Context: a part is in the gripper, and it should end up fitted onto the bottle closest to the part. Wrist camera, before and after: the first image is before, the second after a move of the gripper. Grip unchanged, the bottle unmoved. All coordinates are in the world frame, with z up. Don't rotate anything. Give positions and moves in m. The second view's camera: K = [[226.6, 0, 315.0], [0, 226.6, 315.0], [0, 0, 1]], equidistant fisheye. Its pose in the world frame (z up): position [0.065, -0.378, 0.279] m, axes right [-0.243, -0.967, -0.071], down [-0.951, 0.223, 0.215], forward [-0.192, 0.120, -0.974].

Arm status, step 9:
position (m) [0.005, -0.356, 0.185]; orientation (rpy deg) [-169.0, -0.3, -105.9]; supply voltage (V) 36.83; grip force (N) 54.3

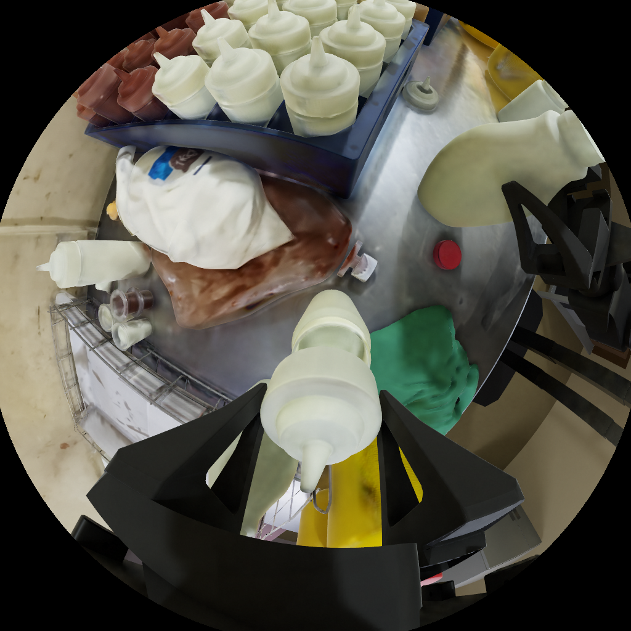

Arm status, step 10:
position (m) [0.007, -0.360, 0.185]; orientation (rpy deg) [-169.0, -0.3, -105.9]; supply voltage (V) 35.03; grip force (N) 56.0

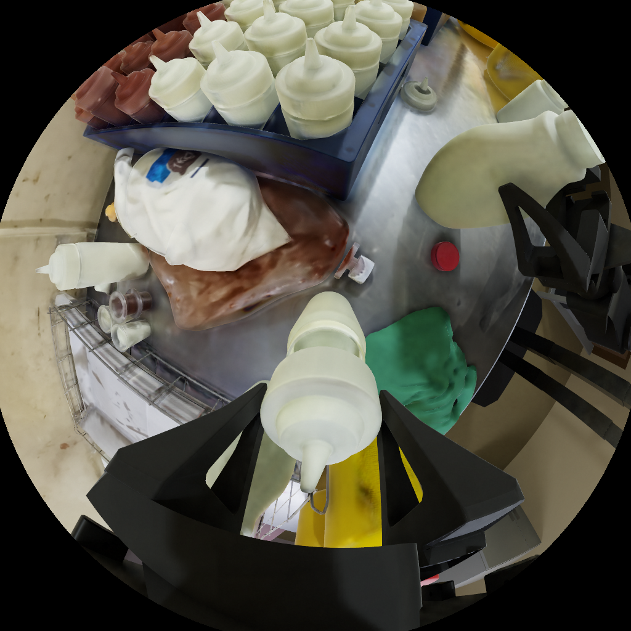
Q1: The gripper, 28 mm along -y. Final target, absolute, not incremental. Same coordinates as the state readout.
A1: [0.007, -0.388, 0.185]
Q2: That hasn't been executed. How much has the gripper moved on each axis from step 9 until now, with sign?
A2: [0.002, -0.004, 0.000]
